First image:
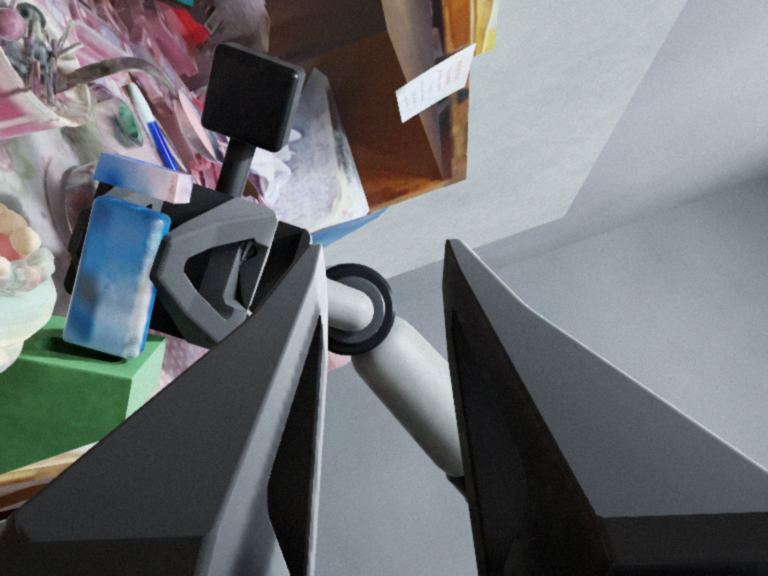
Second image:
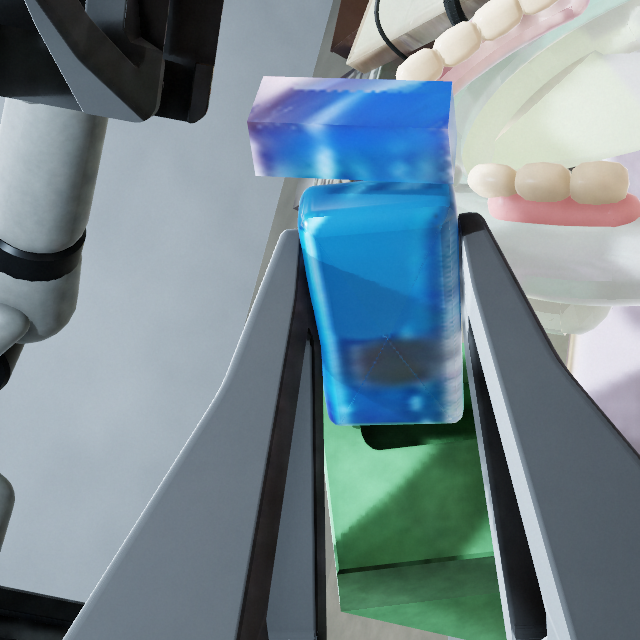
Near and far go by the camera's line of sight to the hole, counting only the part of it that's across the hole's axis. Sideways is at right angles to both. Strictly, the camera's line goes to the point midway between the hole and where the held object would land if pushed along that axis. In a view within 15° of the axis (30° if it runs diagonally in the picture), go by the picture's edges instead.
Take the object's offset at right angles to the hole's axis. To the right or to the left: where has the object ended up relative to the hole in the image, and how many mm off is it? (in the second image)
To the left, 7 mm
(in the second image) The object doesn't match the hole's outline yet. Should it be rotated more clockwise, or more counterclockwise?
It should be rotated more counterclockwise.
